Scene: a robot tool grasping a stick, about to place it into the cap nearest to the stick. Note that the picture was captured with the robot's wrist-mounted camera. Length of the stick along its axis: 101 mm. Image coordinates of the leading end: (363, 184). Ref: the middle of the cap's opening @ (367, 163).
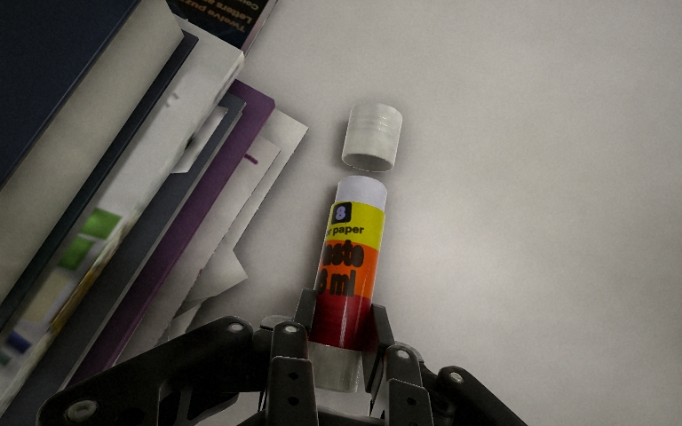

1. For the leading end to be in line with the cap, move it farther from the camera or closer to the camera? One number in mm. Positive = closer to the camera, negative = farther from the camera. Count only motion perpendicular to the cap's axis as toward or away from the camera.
2.4

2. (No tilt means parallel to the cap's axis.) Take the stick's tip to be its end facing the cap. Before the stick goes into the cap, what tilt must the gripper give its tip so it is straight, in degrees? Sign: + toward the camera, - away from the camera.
+9°

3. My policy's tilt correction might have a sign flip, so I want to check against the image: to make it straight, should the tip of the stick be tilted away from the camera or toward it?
The tip should be tilted toward the camera.
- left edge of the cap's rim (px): (343, 158)
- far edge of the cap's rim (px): (366, 170)
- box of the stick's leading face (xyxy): [341, 174, 385, 193]
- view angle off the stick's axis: 67°
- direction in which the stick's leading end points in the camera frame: [0.19, -0.93, 0.31]
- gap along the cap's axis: 11.8 mm
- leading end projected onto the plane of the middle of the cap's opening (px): (367, 164)
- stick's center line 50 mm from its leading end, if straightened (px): (345, 275)
